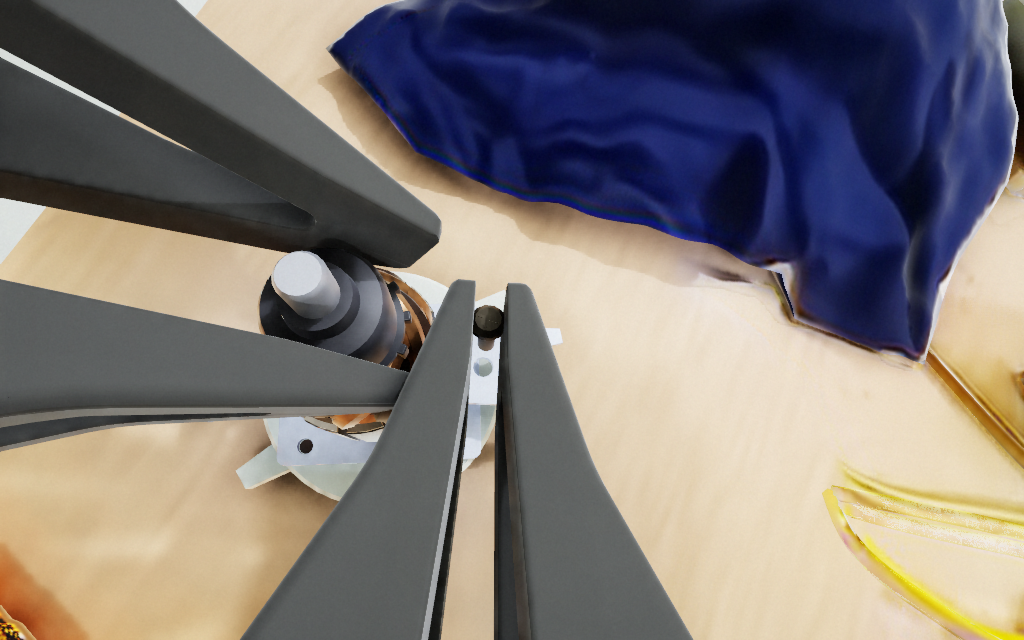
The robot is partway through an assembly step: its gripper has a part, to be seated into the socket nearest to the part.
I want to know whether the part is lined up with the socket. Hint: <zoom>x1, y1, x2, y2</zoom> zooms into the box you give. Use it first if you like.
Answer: <zoom>410, 310, 520, 420</zoom>
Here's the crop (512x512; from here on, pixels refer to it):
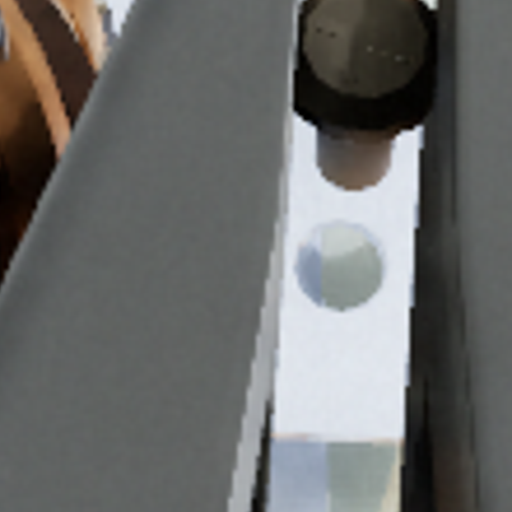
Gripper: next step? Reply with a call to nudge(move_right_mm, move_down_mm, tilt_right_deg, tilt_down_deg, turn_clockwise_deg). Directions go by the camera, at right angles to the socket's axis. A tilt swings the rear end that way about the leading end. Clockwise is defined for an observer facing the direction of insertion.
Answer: nudge(0.6, -1.6, 0, 9, 0)
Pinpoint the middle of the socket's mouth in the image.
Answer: (339, 265)
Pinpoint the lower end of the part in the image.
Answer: (353, 161)
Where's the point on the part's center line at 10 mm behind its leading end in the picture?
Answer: (365, 39)
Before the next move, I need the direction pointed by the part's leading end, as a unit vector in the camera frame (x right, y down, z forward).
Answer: [-0.08, 0.43, 0.90]
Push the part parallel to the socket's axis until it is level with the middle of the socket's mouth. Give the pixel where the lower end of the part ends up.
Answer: (326, 300)
